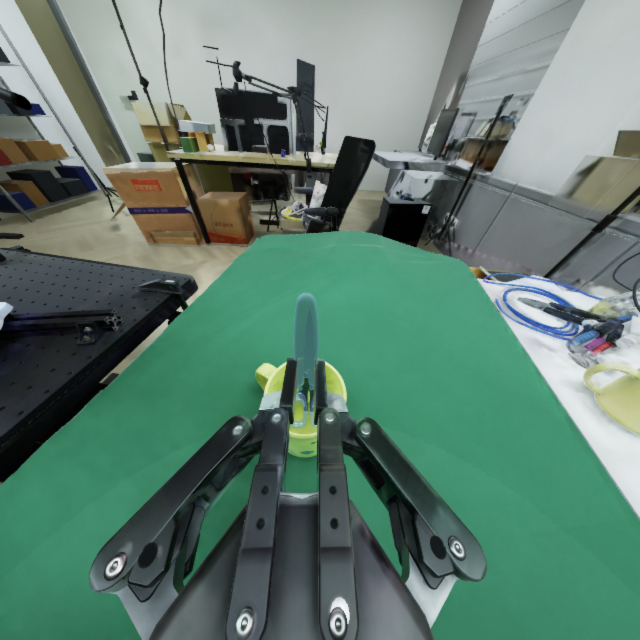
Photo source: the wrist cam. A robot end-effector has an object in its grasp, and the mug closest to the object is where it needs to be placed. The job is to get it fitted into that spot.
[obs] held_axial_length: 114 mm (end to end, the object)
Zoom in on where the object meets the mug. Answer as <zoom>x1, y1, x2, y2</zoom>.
<zoom>230, 290, 420, 480</zoom>
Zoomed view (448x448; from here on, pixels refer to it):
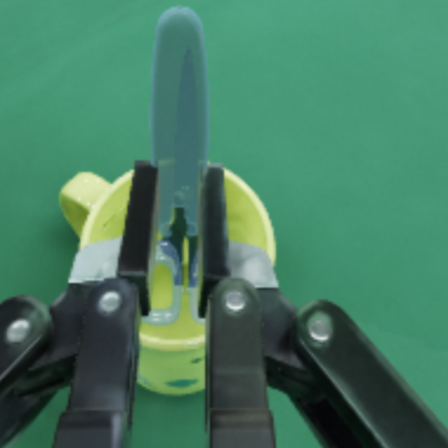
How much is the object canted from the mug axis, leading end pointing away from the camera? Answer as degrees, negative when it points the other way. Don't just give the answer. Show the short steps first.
If it were straight, the object would be seen about 26° from end-on
It's seen about 21° from end-on
Its rear end leans 26 - 21 = 5° toward the camera, so its leading end points away from the camera
Final answer: +5
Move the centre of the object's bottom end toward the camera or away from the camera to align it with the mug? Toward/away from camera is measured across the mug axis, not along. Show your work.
Leading end at [179, 229], mug at [178, 238]
Gap along the axis ≈ 26.1 mm
Pushed straight in, it lands at [179, 257]
Its miss has a component of 18.4 px toward the camera
Scale that way ≈ 2.26 px/mm
Offset = 18.4 / 2.26 = 8.1 mm
Final answer: Away
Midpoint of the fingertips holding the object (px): [179, 181]
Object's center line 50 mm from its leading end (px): [179, 166]
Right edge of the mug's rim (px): [267, 234]
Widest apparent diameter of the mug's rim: 184 px
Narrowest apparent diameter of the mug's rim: 176 px
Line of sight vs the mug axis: 24°
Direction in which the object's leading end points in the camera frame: [-0.06, 0.65, 0.76]
